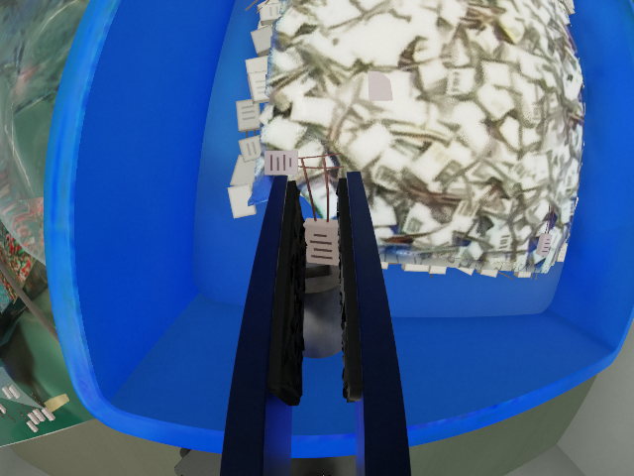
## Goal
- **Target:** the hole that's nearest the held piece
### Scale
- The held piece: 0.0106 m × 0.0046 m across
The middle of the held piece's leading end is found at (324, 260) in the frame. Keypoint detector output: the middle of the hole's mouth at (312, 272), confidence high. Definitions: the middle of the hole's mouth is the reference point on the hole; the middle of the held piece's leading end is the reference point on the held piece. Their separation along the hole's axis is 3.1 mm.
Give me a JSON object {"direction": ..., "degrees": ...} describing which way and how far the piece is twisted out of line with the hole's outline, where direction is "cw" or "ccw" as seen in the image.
{"direction": "cw", "degrees": 23}
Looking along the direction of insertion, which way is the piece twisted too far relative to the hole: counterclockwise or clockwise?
clockwise
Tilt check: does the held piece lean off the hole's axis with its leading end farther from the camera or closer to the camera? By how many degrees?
10 degrees farther
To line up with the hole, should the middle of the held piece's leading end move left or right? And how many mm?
4.2 mm left
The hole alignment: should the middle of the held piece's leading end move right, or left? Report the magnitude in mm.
4.2 mm left
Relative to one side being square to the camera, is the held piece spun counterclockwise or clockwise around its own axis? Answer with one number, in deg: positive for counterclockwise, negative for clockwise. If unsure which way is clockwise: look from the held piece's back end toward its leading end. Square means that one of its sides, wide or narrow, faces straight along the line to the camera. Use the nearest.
-16
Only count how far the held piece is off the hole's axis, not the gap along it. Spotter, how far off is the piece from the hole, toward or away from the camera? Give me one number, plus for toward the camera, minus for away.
-1.6 mm
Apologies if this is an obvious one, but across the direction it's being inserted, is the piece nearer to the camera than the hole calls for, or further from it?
further
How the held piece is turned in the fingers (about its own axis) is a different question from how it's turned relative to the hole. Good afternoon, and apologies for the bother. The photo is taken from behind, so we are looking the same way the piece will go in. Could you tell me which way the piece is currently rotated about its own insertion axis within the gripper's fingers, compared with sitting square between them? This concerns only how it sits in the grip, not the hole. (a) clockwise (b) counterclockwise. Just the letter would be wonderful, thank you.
a
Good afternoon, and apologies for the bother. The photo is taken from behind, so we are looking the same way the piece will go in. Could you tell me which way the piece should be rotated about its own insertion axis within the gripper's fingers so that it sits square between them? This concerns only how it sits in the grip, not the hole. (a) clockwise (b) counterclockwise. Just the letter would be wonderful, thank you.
b
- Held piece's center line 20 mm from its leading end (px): (320, 205)
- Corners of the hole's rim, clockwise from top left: (292, 269), (329, 264), (333, 274), (293, 280)
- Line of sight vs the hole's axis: 59 degrees
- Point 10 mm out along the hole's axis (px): (309, 244)
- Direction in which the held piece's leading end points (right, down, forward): [0.07, 0.82, 0.56]
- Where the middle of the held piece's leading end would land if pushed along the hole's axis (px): (324, 268)
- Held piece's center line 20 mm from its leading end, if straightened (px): (319, 201)
